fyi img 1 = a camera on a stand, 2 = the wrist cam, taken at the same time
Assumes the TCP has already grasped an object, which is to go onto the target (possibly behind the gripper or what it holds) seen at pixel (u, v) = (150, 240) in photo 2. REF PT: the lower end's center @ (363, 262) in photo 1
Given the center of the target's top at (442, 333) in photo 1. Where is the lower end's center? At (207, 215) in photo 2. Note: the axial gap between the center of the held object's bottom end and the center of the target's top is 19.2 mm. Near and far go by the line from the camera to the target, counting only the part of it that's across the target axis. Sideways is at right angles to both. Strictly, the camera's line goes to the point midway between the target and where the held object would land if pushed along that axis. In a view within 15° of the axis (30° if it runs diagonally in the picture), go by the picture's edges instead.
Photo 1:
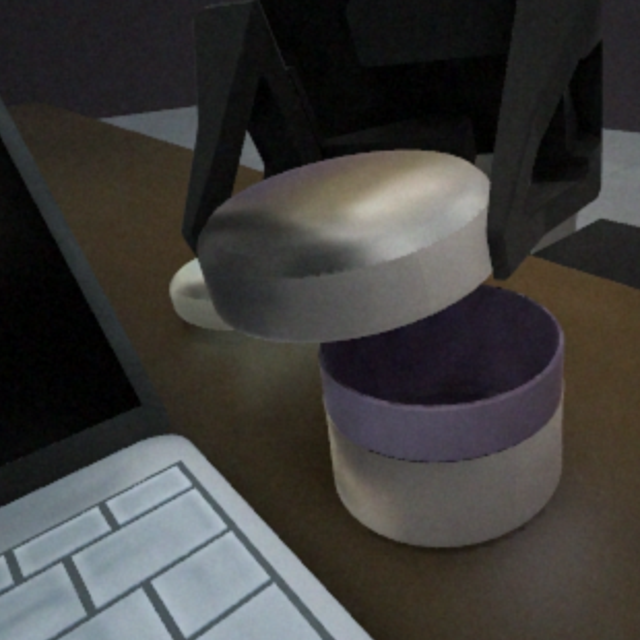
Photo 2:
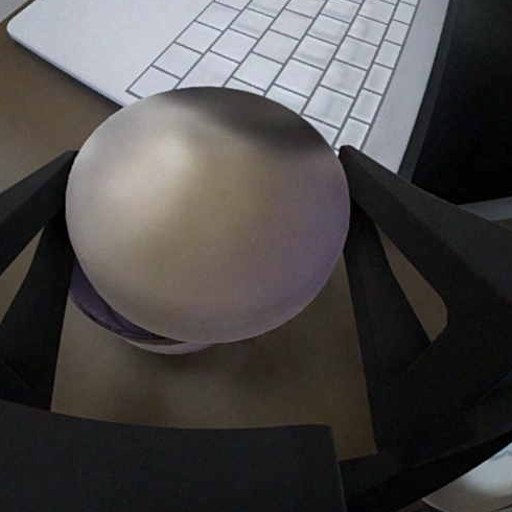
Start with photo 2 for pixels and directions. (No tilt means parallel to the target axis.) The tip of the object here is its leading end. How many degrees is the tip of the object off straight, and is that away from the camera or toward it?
3.6°, toward the camera
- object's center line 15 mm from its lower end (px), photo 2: (207, 185)
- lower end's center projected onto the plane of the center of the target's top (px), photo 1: (371, 328)
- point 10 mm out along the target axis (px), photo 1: (440, 298)
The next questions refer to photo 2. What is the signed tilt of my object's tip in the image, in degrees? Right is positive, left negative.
-6.8°
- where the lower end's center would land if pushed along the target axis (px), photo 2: (213, 238)
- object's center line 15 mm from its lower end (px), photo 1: (348, 206)
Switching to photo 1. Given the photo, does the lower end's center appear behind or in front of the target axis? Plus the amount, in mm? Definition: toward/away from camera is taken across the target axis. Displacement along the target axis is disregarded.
behind, 5.8 mm
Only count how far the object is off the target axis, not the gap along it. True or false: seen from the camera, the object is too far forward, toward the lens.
False
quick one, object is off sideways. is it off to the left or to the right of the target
to the left
